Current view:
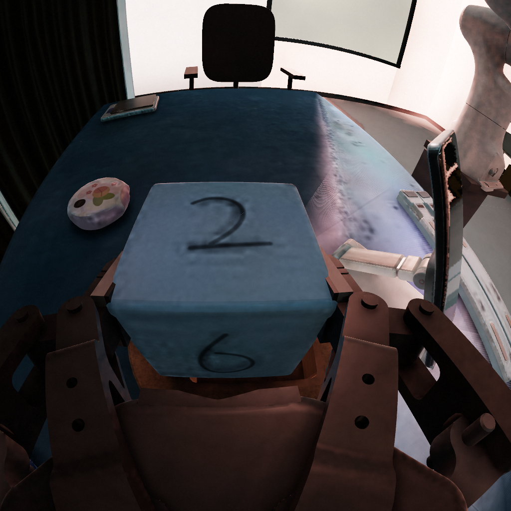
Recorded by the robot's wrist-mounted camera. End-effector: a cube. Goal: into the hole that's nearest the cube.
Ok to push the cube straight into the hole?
Not yet. Tilt the cube's top 6° closer to the camera, pivoting on its leading end. Shift the cube 16 mm right and 1 mm farther from the camera. Then guide it straight in.
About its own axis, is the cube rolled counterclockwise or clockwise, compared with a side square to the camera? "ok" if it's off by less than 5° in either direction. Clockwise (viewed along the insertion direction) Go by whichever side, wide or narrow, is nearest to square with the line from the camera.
ok
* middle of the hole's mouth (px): (250, 322)
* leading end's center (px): (223, 318)
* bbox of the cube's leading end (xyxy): [157, 270, 292, 376]
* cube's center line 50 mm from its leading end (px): (220, 258)
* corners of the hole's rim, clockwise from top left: (195, 271), (299, 271), (317, 377), (188, 383)
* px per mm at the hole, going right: 1.7
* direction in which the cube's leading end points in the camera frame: [-0.07, 0.69, 0.72]
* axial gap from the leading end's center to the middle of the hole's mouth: 8 mm
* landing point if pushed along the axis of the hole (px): (224, 323)
